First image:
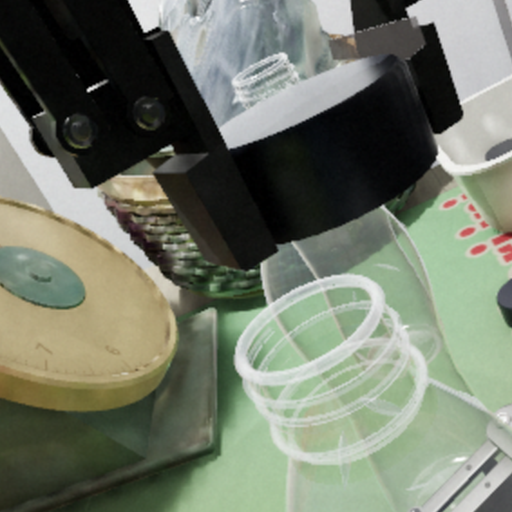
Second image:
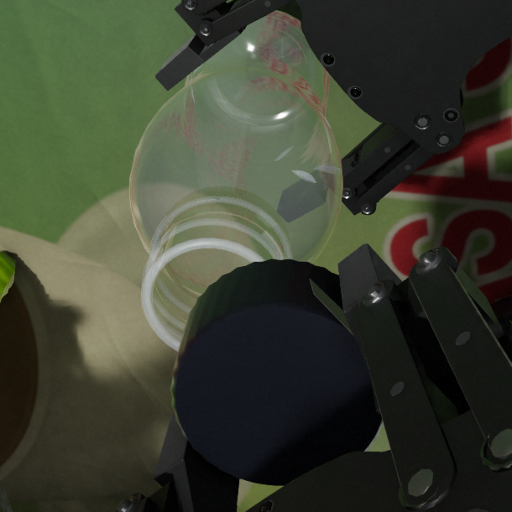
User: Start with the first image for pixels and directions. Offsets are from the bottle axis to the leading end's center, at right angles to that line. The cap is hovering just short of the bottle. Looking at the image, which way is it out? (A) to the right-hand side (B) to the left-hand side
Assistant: A
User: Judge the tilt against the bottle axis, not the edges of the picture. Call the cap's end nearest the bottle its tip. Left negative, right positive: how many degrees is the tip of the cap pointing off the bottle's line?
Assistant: -2°
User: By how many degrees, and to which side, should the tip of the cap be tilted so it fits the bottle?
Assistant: 2° to the right
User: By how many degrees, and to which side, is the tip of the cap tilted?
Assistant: 2° to the left
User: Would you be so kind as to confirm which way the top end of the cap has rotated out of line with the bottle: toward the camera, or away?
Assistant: Away
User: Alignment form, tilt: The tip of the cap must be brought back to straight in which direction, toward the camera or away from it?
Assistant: The tip must be brought back 4° away from the camera.
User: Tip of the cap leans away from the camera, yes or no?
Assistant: No
